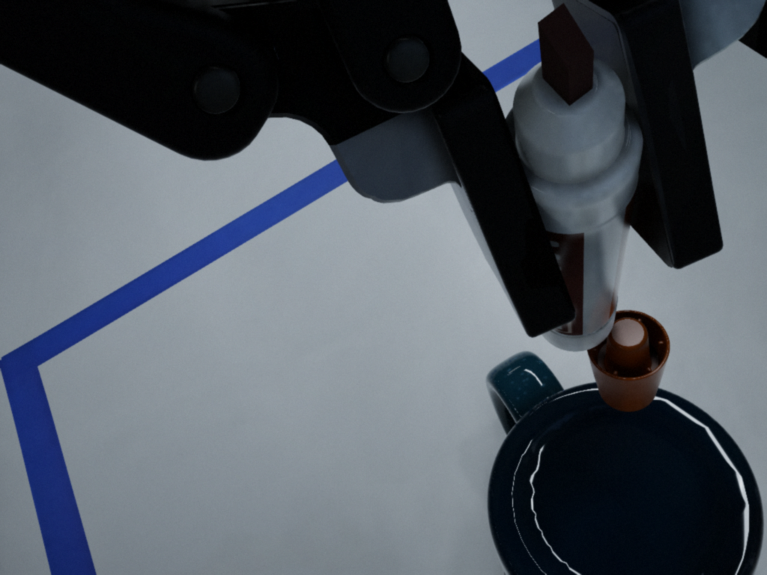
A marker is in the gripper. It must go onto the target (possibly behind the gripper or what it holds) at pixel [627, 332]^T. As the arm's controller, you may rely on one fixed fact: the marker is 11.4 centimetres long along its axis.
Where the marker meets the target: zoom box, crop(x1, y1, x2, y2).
crop(460, 190, 680, 410)
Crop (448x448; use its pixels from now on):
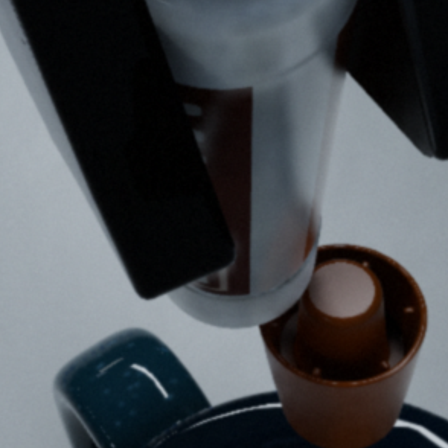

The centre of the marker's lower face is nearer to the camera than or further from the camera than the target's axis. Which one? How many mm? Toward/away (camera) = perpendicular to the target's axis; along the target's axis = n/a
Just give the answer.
3.3 mm further

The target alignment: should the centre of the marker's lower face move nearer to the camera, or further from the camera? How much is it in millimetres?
3.3 mm nearer

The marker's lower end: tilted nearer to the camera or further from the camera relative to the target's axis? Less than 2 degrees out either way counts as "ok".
further

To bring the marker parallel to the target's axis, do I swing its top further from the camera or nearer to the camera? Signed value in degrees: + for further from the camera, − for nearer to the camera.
17

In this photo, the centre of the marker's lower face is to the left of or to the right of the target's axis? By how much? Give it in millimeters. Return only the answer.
11.6 mm left

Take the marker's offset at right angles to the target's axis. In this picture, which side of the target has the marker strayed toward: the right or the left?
It has strayed toward the left.

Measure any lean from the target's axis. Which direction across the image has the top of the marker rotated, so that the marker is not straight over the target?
Right
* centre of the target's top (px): (341, 289)
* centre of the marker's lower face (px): (233, 251)
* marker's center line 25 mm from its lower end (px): (231, 193)
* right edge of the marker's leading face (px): (315, 249)
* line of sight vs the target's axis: 29 degrees
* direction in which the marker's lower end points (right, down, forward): [0.24, 0.26, 0.93]
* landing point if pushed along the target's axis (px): (234, 268)
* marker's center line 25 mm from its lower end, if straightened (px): (219, 126)
